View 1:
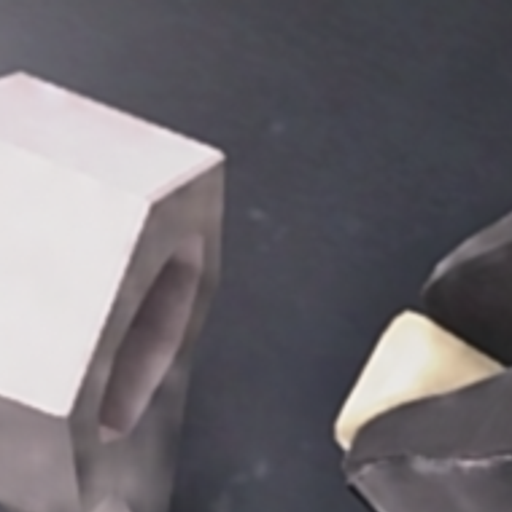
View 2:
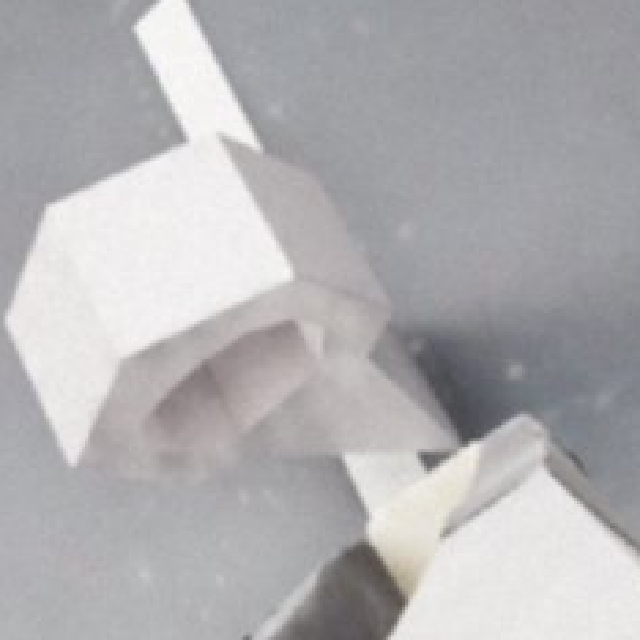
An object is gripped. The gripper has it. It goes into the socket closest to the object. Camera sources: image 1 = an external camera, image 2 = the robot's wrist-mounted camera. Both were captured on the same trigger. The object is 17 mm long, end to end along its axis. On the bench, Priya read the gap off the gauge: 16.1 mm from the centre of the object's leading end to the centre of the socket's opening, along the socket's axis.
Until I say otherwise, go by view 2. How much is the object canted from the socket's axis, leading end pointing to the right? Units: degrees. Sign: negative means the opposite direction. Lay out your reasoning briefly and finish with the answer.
Leading end at (430, 476)
10 mm back along its center line: (488, 571)
If it were straight, that would be at (482, 568)
The difference has a component of 5.0 px to the right
At about 11.3 px/mm, that's 5.0 / 11.3 = 0.4 mm
Its back end leans asin(0.4 / 10) = 2° that way, so its leading end points to the left
Final answer: -2
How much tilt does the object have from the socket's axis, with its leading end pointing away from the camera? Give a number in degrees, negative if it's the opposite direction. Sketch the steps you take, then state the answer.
If it were straight, the object would be seen about 67° from end-on
It's seen about 81° from end-on
Its back end leans 81 - 67 = 14° further from the camera, so its leading end points nearer to the camera
Final answer: -14
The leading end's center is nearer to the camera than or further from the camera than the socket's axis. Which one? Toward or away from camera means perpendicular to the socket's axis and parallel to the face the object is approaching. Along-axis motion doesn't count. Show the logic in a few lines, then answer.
View 2: leading end at (430, 476), socket at (236, 389)
View 1: leading end at (366, 371), socket at (154, 339)
Let g be the gap along the axis, d the offset away from view 2's camera, and s the offset to the right in view 2
s ≈ 11.9 mm
In view 2 it looks 15.1 mm out along the axis: 0.88 g + 0.47 d - 0.02 s = 15.1
In view 1 it looks -4.2 mm across the axis (down is positive): 0.85 d - 0.53 s = -4.2
Solving: g = 16.1 mm, d = 2.5 mm
Final answer: further
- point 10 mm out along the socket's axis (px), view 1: (269, 382)
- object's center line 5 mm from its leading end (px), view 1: (412, 398)
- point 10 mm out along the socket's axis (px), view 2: (280, 475)
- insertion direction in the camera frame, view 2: [-0.46, -0.75, 0.48]
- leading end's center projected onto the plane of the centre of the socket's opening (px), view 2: (353, 339)
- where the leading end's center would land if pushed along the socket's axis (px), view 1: (200, 307)
